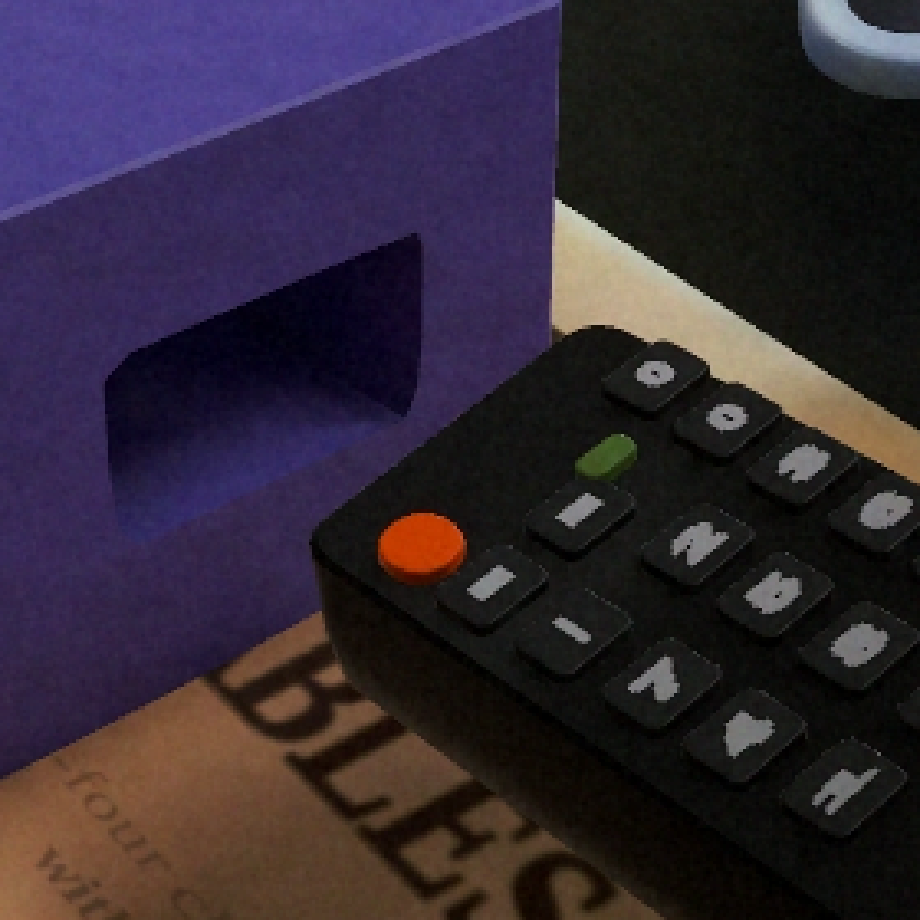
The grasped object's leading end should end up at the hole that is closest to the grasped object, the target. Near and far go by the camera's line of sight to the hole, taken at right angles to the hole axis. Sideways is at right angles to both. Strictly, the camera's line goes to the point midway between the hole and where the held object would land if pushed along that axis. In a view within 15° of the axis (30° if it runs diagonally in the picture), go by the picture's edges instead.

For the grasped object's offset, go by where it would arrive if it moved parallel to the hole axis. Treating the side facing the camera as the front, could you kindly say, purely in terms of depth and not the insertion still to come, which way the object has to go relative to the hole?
Toward the back

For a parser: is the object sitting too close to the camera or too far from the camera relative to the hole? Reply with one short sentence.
It is too close to the camera.

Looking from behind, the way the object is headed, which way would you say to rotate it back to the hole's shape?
Clockwise.

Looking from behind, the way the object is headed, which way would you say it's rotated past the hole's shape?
Counterclockwise.

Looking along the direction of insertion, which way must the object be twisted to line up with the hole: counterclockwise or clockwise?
clockwise

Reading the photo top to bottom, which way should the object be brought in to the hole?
Toward the bottom

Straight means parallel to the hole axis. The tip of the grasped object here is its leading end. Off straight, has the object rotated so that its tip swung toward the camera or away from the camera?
Toward the camera

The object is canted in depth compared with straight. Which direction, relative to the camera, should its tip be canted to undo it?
Away from the camera

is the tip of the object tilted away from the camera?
no
